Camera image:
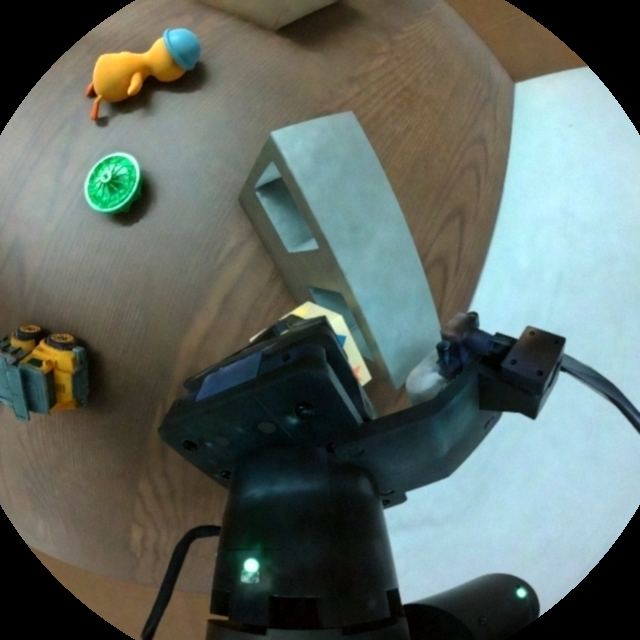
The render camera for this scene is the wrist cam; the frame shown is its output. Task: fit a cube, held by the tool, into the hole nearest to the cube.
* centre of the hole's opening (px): (338, 321)
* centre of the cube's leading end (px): (339, 337)
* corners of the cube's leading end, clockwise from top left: (308, 300), (342, 314), (372, 378), (336, 353)
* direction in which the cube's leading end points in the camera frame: [0.80, -0.55, 0.23]
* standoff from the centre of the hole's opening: 5.5 mm
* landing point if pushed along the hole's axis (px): (345, 332)
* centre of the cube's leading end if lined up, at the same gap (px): (332, 326)
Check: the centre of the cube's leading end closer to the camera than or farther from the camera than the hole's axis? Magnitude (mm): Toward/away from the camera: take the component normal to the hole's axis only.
farther, 2.9 mm
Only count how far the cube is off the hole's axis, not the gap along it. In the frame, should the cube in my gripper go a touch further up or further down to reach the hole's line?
up
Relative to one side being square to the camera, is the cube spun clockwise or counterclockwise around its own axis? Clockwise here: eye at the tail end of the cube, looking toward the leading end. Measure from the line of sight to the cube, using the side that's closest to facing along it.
clockwise
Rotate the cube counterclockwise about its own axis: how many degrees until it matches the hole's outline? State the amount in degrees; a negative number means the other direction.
0.8
